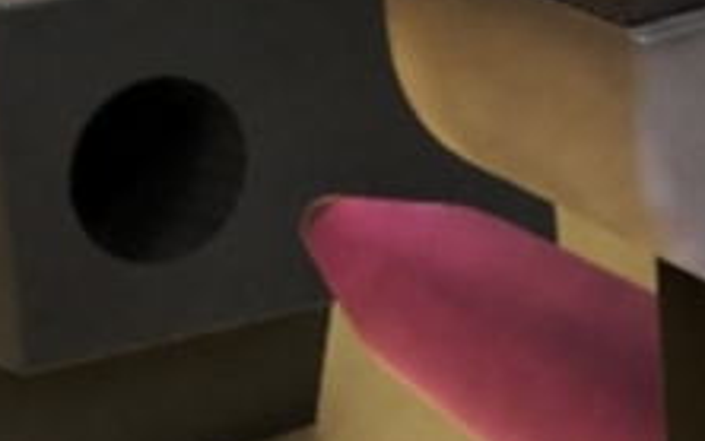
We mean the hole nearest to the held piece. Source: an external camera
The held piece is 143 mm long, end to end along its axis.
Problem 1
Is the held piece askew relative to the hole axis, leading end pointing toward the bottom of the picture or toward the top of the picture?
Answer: Up

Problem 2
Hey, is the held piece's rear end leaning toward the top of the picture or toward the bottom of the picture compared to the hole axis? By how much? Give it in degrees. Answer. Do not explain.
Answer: Down, 10°

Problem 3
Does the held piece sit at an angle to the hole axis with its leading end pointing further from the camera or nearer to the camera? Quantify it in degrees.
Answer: 0°
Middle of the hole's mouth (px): (159, 171)
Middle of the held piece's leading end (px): (320, 219)
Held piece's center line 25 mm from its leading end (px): (553, 362)
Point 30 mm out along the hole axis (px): (420, 231)
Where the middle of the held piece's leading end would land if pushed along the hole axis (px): (154, 179)
